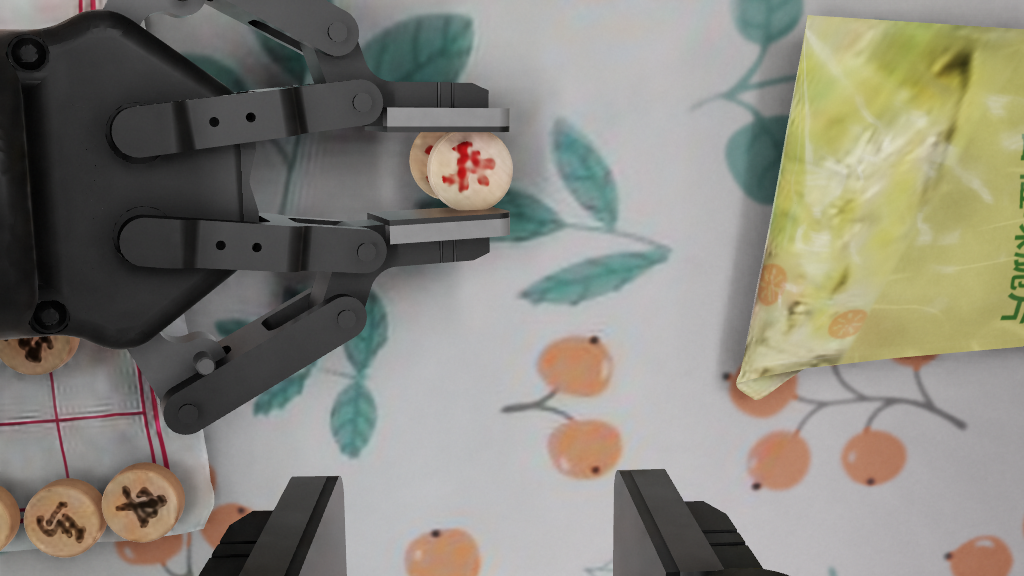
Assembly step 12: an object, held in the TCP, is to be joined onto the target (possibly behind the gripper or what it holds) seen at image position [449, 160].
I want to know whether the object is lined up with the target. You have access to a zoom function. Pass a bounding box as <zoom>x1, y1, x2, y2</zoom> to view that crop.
<zoom>320, 10, 550, 240</zoom>
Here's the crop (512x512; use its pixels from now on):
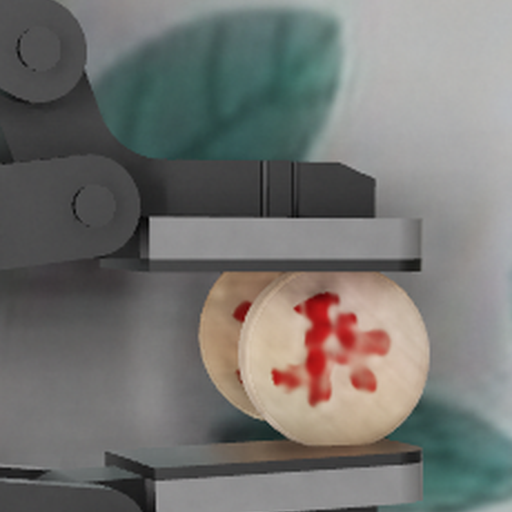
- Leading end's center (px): (328, 353)
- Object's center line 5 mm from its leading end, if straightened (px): (328, 355)
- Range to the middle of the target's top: 33.2 cm

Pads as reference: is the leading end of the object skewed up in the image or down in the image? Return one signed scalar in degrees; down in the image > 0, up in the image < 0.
0
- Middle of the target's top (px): (288, 336)

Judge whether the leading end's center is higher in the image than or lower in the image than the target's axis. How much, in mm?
Lower, 1.8 mm

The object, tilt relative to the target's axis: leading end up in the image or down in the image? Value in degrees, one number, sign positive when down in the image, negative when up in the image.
0

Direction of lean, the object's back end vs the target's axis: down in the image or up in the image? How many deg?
0°
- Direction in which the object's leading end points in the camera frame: [-0.19, -0.17, 0.97]
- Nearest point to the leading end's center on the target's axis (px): (286, 339)
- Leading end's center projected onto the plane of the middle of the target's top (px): (328, 349)
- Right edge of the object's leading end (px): (418, 352)
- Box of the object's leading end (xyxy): [237, 261, 417, 443]
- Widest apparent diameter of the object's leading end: 184 px
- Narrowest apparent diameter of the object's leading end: 180 px
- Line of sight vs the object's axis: 10°

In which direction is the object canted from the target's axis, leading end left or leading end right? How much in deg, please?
Left, 9°

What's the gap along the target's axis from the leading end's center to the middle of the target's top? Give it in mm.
Hard to tell when looking along the axis: about 0 to 25 mm. A look from the side would help.
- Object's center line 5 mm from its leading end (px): (334, 355)
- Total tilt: 9°
